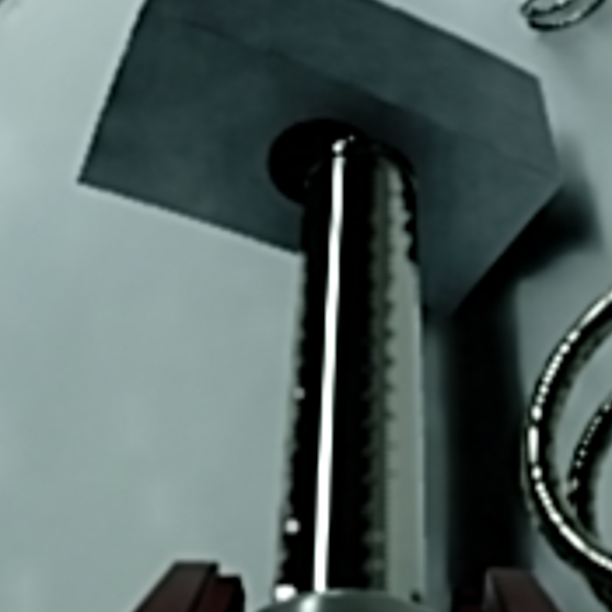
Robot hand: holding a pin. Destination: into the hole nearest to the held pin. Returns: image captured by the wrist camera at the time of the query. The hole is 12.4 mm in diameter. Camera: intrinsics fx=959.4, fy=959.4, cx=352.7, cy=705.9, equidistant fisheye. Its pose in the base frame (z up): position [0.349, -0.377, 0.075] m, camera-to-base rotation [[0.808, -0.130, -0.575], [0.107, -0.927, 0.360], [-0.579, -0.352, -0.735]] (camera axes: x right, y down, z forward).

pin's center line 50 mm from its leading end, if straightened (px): [340, 554]
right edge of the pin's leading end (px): [414, 183]
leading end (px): [360, 179]
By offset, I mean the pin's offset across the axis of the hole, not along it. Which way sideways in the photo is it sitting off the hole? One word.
right
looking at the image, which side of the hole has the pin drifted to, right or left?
right
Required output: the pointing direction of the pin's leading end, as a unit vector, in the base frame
[-0.07, 1.00, 0.04]
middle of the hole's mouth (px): [323, 165]
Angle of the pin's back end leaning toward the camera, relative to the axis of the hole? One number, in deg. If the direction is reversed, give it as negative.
-2
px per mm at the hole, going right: 9.0
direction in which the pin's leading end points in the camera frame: [0.02, -0.93, 0.37]
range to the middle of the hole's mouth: 11.2 cm
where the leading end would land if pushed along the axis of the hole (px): [361, 166]
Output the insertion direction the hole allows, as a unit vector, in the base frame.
[-0.09, 1.00, 0.00]
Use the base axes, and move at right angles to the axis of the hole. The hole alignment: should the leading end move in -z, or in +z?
+z
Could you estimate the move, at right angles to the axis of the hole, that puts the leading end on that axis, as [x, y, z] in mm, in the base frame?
[-3.3, -0.3, 2.5]
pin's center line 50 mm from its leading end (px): [348, 569]
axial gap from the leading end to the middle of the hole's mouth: 2.5 mm
